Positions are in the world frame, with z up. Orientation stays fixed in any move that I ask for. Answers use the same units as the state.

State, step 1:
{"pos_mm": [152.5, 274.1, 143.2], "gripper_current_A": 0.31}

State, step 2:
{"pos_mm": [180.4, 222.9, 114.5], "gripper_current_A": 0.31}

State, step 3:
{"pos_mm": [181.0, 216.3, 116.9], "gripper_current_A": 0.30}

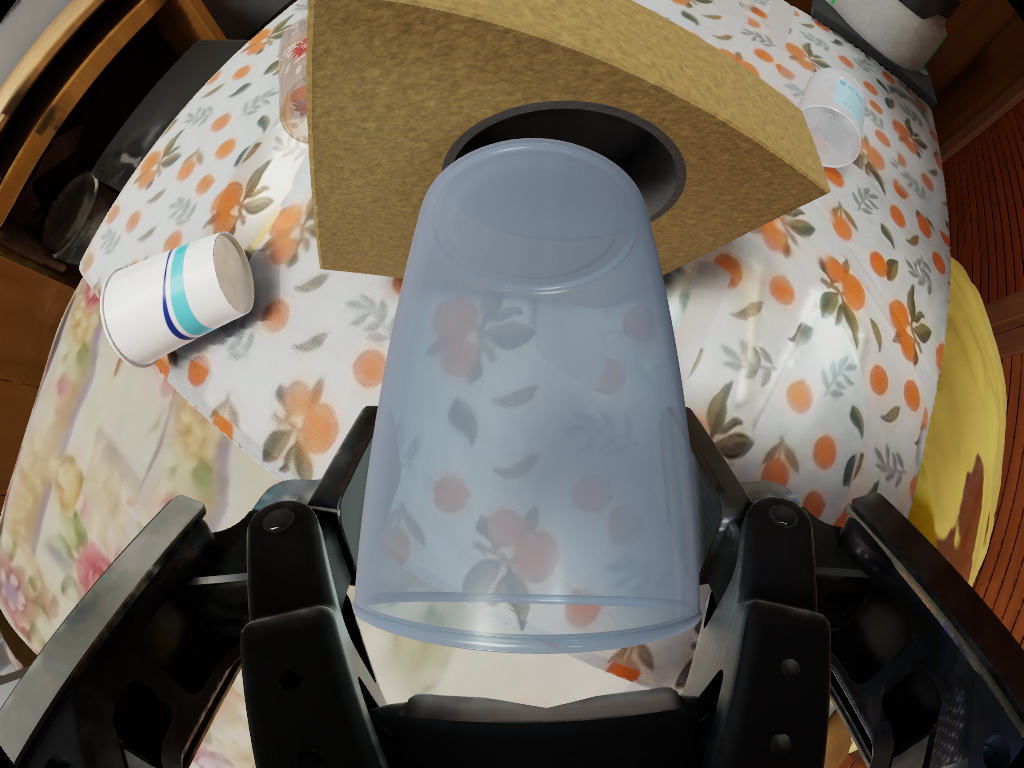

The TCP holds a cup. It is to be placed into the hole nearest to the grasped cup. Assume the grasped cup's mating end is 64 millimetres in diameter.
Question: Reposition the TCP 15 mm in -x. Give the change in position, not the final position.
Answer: [-15.0, 0.0, 0.0]
